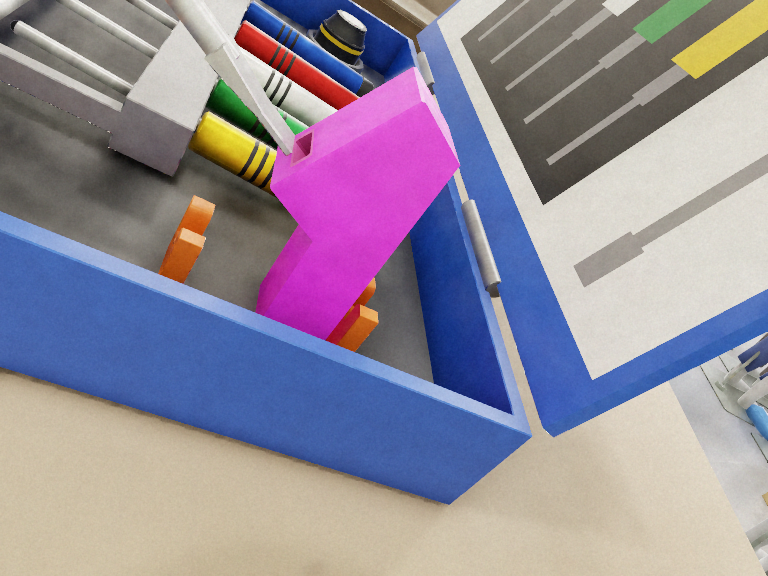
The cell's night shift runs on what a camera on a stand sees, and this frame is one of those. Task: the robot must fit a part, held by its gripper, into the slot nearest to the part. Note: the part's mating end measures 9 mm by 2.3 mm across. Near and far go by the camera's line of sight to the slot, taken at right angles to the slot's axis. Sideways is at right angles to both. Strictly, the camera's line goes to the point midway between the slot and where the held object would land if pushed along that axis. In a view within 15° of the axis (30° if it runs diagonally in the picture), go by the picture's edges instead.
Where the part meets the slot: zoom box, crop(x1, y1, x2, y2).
crop(200, 30, 370, 200)
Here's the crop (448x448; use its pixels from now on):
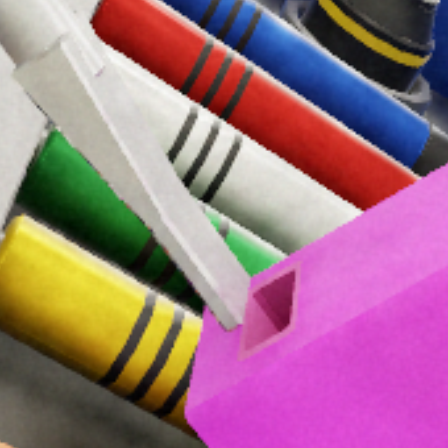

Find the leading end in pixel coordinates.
(240, 307)

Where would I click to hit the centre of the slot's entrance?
(270, 309)

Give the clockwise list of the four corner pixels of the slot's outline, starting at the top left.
(252, 293), (296, 267), (290, 326), (243, 353)

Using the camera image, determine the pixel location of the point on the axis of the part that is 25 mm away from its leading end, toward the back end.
(53, 51)

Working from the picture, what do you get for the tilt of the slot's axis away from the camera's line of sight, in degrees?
70°

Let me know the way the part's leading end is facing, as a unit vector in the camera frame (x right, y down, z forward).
[0.50, 0.67, 0.56]

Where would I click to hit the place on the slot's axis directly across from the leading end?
(254, 287)

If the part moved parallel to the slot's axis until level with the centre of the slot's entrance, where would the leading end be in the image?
(256, 329)

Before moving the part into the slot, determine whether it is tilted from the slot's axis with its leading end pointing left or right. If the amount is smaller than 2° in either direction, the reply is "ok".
ok

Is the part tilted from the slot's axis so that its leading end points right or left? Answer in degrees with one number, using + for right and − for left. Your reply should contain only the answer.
0

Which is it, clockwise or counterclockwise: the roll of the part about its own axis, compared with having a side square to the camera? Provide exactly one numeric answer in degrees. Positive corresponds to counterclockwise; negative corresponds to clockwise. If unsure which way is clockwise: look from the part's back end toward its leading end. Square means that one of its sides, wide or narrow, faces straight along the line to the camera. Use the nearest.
-19

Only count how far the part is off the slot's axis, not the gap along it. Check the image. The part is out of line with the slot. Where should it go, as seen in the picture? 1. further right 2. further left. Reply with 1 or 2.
1

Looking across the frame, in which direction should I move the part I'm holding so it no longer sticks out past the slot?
To the right.

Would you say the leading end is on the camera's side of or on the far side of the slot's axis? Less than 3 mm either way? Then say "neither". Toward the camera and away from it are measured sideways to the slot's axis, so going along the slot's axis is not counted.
neither

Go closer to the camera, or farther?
Farther.

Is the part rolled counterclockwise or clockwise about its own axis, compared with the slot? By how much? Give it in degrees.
0°

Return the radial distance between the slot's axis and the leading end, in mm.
2.8 mm
